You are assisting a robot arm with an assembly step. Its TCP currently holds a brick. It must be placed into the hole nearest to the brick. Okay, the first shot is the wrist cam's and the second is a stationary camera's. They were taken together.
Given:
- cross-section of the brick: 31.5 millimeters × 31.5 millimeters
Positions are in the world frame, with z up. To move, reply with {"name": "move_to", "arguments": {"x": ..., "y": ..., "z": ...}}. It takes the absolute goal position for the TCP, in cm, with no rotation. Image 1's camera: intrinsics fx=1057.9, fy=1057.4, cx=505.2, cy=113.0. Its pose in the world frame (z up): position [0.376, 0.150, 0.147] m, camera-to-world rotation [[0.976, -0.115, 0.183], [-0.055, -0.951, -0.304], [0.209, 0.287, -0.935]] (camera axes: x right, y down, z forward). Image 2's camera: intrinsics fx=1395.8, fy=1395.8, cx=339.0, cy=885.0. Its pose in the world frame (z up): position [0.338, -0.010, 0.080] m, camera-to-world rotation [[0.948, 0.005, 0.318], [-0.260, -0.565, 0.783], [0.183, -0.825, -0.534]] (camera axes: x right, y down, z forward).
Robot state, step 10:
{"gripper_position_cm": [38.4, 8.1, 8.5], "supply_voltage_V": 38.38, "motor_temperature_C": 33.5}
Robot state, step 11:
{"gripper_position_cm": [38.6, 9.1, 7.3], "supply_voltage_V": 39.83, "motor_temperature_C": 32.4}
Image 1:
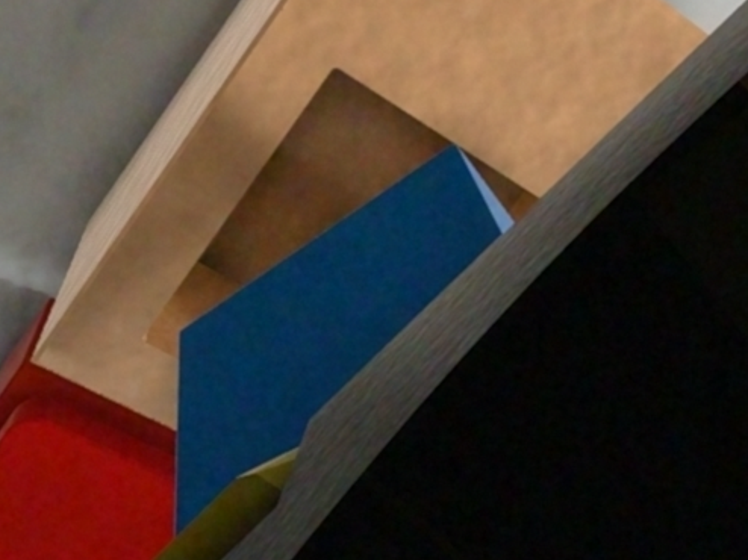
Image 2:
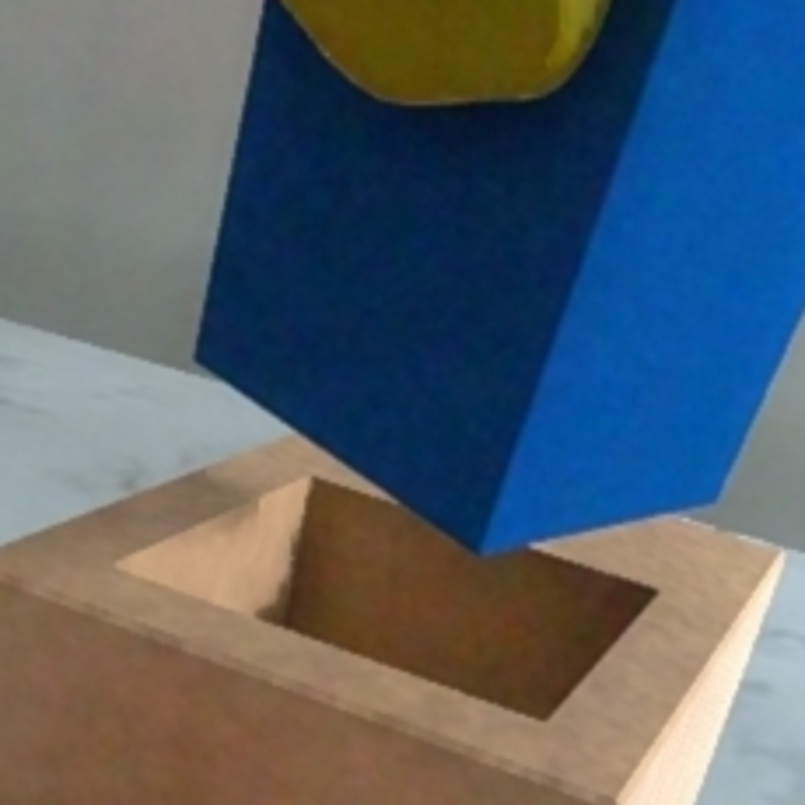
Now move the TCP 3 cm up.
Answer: {"name": "move_to", "arguments": {"x": 38.6, "y": 9.1, "z": 10.3}}
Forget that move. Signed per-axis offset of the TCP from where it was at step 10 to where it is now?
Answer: [0.2, 1.0, -1.2]
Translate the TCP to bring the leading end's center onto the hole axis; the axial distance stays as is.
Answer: {"name": "move_to", "arguments": {"x": 38.4, "y": 9.1, "z": 7.3}}
